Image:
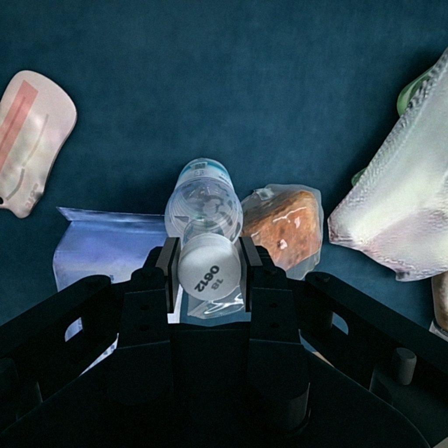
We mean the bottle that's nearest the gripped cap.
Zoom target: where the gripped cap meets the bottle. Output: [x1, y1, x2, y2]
[150, 200, 270, 320]
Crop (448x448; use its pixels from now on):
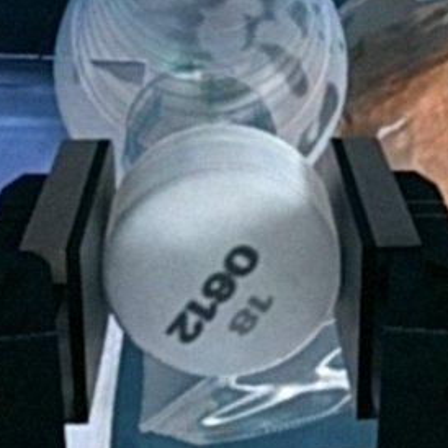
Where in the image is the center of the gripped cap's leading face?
(221, 221)
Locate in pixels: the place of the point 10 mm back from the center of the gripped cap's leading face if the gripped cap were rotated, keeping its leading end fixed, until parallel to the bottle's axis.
(222, 257)
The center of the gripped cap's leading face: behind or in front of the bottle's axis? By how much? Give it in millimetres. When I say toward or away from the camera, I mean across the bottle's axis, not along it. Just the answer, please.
4 mm in front
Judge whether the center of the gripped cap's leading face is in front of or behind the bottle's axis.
in front
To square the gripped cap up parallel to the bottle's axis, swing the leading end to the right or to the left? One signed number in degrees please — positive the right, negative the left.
0
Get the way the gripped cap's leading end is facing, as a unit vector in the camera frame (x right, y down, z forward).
[-0.05, -0.36, 0.93]
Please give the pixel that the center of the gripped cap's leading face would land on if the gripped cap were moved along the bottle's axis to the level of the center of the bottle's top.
(219, 150)
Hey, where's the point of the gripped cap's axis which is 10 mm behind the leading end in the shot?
(221, 256)
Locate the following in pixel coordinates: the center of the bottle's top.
(200, 174)
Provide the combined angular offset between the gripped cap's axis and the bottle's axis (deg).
1
